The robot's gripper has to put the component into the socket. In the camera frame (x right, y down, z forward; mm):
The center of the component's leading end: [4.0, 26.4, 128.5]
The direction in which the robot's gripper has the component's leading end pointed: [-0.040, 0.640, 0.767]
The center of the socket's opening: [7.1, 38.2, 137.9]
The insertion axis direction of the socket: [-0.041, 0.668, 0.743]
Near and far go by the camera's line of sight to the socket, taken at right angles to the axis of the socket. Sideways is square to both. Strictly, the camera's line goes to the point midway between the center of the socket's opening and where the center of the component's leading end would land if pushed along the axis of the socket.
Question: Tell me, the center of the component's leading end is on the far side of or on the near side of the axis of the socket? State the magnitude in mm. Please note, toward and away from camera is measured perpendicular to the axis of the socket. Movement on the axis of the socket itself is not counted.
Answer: far side, 1.8 mm
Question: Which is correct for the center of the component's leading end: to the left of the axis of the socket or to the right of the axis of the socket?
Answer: left
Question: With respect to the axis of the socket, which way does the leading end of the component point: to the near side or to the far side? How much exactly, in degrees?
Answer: far side, 2 degrees
